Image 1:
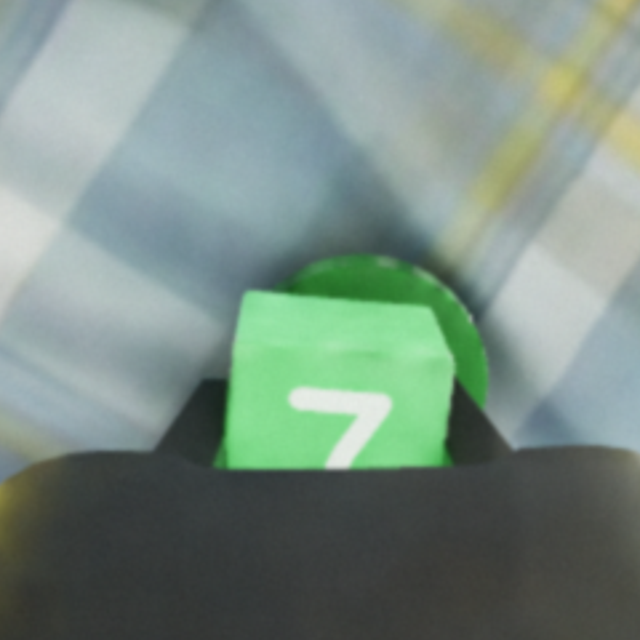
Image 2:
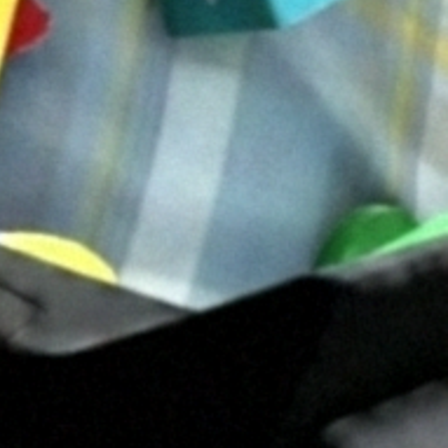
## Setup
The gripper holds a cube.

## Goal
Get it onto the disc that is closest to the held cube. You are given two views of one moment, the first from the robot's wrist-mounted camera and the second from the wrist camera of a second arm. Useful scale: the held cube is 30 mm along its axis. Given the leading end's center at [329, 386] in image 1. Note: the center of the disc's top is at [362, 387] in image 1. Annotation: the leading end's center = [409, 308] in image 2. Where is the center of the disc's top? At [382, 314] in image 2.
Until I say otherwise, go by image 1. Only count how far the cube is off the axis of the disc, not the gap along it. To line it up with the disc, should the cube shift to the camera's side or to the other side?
the other side
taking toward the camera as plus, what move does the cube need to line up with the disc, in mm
-6.0 mm
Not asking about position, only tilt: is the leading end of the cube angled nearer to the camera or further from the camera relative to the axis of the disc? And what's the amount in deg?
further, 4°
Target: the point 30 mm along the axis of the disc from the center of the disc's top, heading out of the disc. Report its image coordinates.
[373, 464]
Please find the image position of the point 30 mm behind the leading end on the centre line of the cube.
[335, 454]
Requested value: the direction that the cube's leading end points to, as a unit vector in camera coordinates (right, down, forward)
[-0.06, -0.04, 1.00]
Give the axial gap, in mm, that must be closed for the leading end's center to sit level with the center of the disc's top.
12.4 mm
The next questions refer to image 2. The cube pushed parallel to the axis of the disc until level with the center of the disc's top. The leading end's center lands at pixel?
[365, 301]
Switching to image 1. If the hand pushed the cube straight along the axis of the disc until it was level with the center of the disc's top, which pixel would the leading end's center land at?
[327, 358]
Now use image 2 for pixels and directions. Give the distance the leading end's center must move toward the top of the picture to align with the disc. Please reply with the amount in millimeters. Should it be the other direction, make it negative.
-2.0
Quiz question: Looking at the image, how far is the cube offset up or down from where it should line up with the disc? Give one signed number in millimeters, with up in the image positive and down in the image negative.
+2.0 mm
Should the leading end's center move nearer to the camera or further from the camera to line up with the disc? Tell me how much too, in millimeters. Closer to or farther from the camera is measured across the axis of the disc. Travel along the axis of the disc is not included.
further, 7.8 mm
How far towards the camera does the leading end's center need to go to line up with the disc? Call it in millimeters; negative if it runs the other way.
-7.8
